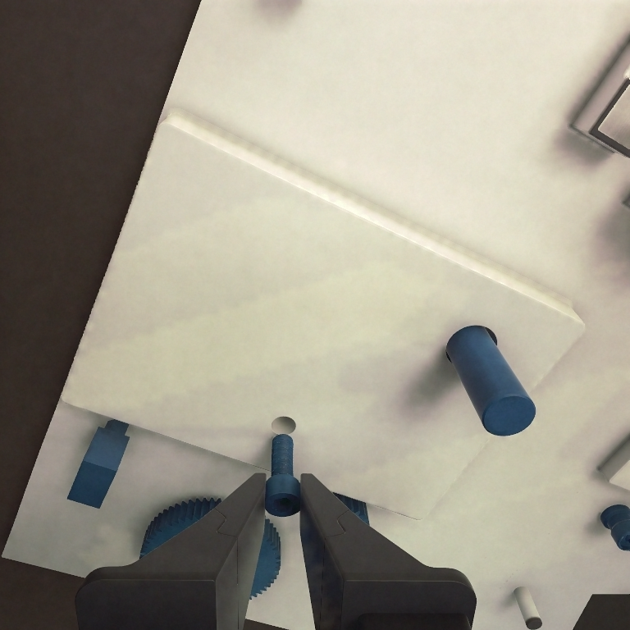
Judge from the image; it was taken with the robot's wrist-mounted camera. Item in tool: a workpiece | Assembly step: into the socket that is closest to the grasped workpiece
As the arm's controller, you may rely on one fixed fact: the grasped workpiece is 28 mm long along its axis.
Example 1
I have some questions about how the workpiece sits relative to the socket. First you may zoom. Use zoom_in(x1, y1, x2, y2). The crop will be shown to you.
zoom_in(220, 400, 330, 510)
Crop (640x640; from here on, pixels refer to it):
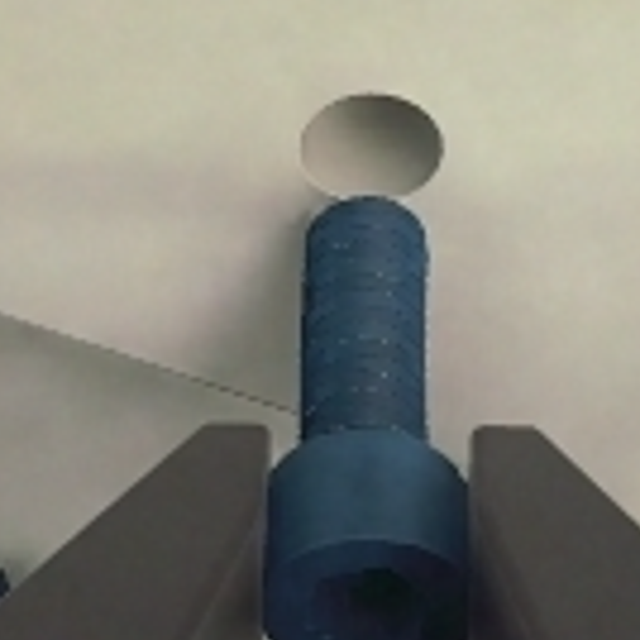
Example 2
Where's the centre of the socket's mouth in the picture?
(370,150)
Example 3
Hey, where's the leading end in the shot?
(366,240)
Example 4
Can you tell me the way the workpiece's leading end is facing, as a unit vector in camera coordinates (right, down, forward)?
[-0.05, -0.56, 0.83]
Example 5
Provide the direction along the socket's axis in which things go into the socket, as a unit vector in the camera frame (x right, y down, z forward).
[-0.05, -0.49, 0.87]
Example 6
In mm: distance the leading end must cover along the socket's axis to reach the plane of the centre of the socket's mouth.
2 mm
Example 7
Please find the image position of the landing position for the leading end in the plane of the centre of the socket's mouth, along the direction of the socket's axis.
(366,217)
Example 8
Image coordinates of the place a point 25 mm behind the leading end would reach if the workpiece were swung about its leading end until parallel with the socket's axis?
(364,546)
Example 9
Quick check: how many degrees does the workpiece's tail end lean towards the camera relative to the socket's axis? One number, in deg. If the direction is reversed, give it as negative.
-4
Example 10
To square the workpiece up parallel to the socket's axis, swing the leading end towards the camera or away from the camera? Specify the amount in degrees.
Away, 4 degrees
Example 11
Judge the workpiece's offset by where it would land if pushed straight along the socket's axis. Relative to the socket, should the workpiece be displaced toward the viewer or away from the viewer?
Toward the viewer
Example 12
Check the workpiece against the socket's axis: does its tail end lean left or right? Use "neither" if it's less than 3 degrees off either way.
neither
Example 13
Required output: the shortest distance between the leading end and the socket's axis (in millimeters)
6 mm
